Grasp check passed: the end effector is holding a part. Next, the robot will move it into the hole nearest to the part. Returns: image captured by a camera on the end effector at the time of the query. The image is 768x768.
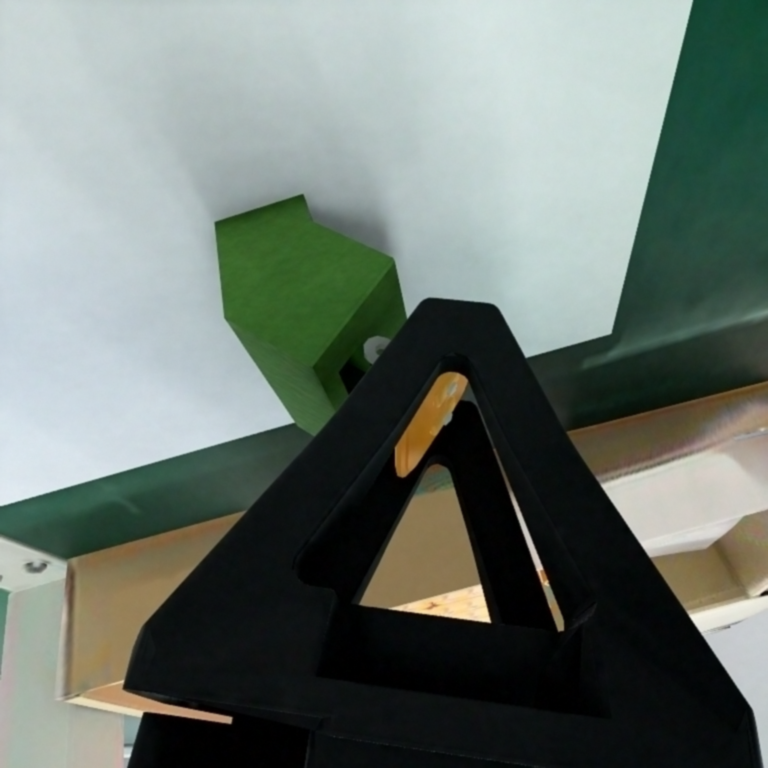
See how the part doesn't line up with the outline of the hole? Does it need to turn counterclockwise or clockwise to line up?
counterclockwise
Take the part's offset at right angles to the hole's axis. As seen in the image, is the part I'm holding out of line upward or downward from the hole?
upward
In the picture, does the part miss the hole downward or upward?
It misses upward in the picture.
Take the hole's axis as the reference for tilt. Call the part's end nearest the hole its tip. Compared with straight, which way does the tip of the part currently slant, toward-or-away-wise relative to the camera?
Toward the camera
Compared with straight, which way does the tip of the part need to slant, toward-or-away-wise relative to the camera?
Away from the camera
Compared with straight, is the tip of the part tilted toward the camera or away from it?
The tip is tilted 4° toward the camera.
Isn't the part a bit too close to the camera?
Yes
